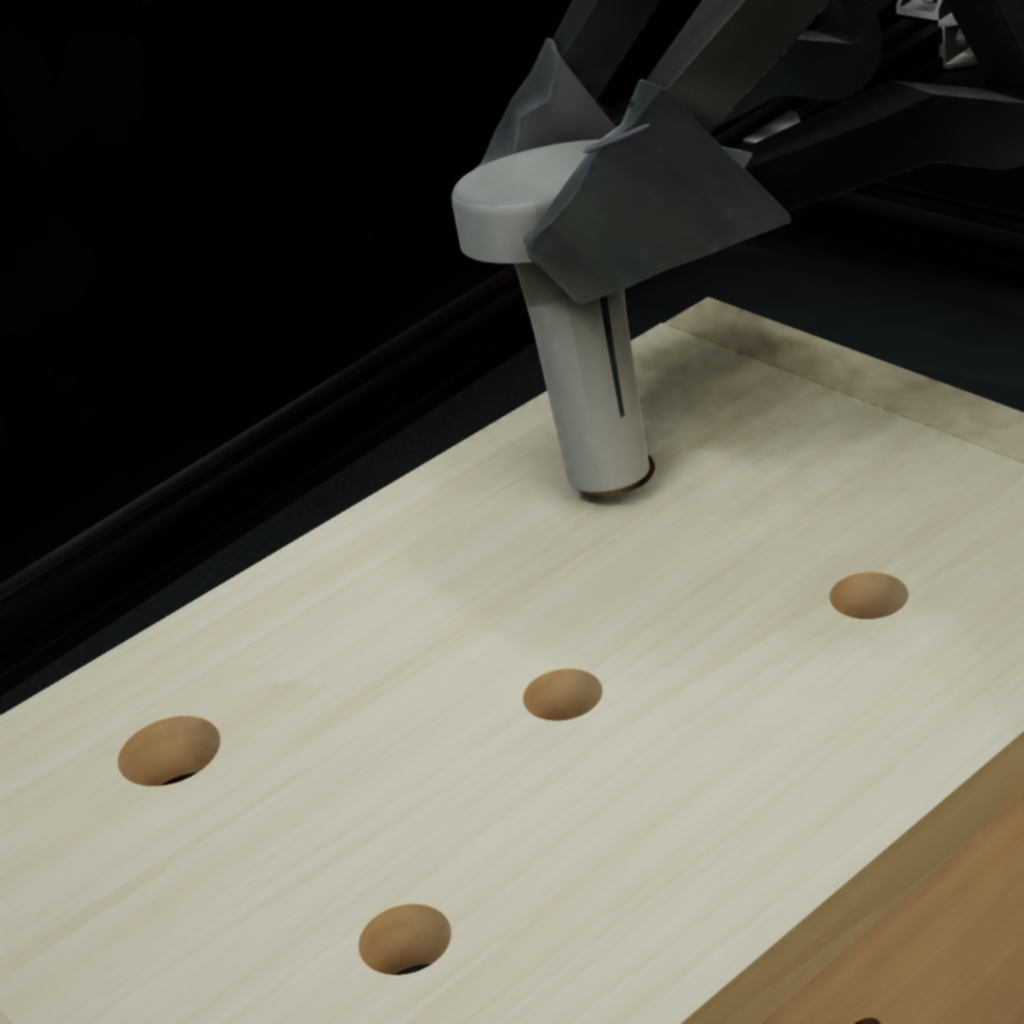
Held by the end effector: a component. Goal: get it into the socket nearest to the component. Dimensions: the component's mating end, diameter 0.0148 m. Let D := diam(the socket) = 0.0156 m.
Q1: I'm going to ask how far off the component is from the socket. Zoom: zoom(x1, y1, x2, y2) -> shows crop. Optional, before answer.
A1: zoom(480, 290, 810, 620)
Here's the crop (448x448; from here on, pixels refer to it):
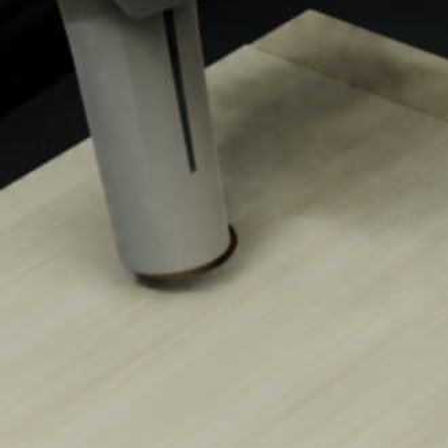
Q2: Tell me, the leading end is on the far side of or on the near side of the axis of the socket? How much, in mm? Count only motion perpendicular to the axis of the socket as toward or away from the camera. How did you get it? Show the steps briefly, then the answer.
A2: Leading end at x=174, y=251, socket at x=177, y=245
Gap along the axis ≈ 3.1 mm
Pushed straight in, it lands at x=177, y=271
Its miss has a component of 25.8 px to the near side
Scale that way ≈ 4.26 px/mm
Offset = 25.8 / 4.26 = 6.1 mm
Answer: 6.1 mm to the near side
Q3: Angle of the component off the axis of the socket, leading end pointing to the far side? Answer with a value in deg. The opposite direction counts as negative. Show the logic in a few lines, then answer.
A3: Leading end at x=174, y=251
20 mm back along its center line: x=147, y=107
If it were straight, that would be at x=155, y=117
The difference has a component of 13.6 px to the far side
At about 4.06 px/mm, that's 13.6 / 4.06 = 3.3 mm
Its upper end leans asin(3.3 / 20) = 9° that way, so its leading end points to the near side
Answer: -9
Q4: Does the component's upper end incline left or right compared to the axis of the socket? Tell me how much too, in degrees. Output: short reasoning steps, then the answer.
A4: Leading end at x=174, y=251
20 mm back along its center line: x=147, y=107
If it were straight, that would be at x=155, y=117
The difference has a component of 6.1 px left
At about 8.07 px/mm, that's 6.1 / 8.07 = 0.8 mm
Its upper end leans asin(0.8 / 20) = 2° that way, so its leading end points right
Answer: 2° left
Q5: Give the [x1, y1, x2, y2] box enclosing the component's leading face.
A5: [119, 227, 230, 276]
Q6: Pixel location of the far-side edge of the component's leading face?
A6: x=172, y=229
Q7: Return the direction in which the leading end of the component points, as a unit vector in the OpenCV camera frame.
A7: [0.19, 0.89, 0.41]
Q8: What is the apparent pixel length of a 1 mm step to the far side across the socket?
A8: 4.2
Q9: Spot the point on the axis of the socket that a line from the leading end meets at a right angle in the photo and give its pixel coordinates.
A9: x=174, y=225
